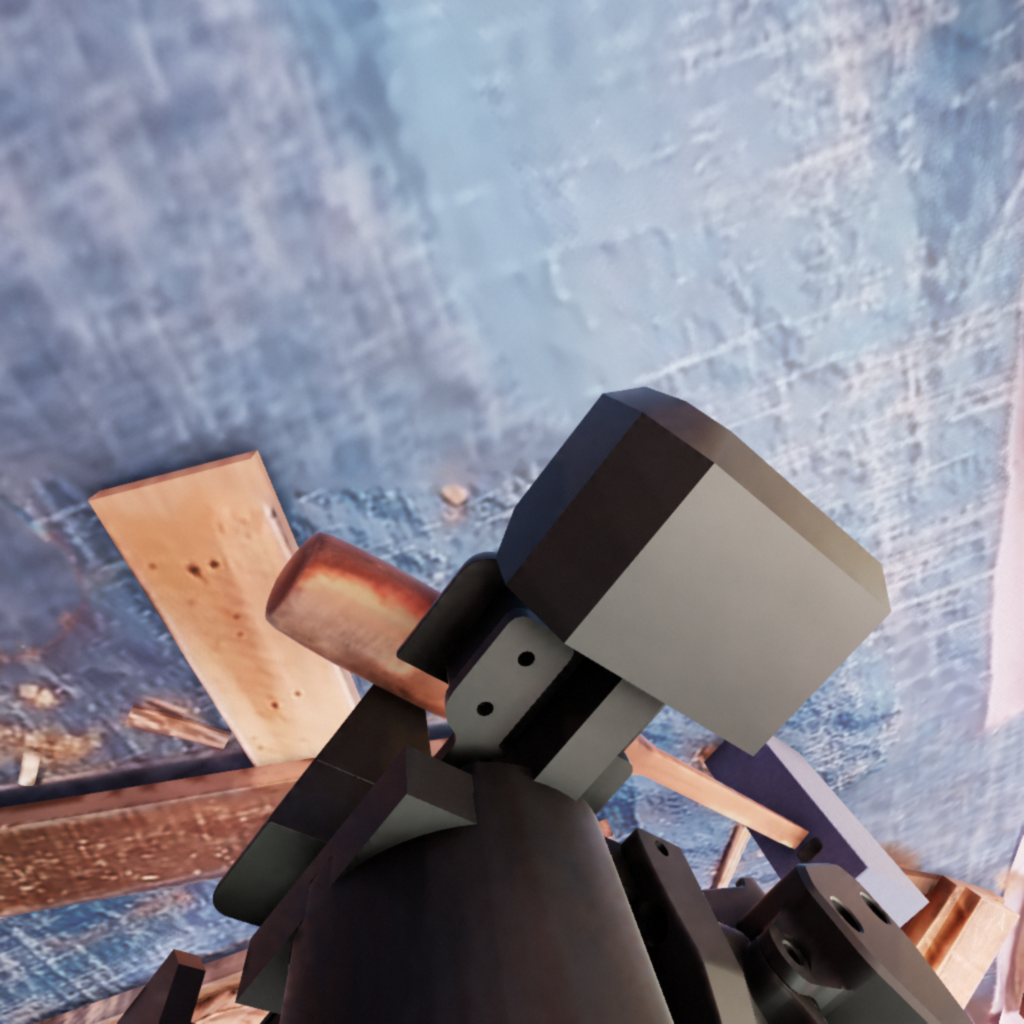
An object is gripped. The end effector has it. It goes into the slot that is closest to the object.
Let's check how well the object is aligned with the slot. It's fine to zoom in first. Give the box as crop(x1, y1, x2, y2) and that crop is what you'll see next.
crop(730, 790, 850, 910)
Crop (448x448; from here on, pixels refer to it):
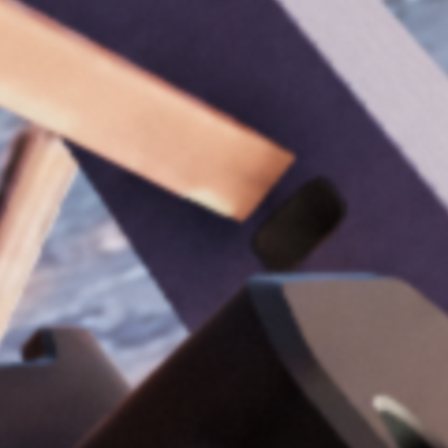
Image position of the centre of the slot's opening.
(299, 226)
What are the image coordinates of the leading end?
(267, 187)
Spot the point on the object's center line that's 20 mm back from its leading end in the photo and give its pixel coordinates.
(167, 133)
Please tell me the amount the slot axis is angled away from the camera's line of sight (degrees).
32
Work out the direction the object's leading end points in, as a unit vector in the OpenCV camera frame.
[0.77, 0.53, 0.37]
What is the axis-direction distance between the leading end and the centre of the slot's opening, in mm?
2.7
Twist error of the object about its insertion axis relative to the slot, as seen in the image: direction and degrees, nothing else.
counterclockwise 6°
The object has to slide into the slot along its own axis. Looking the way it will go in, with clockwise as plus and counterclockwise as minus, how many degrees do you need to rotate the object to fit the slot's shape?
+6°
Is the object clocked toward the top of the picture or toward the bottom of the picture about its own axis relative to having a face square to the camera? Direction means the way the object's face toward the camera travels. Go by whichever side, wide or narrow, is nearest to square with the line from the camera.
Down
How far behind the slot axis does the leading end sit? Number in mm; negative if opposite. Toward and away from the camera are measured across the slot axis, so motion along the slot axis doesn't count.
+3.4
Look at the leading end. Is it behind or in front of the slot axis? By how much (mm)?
3.4 mm behind
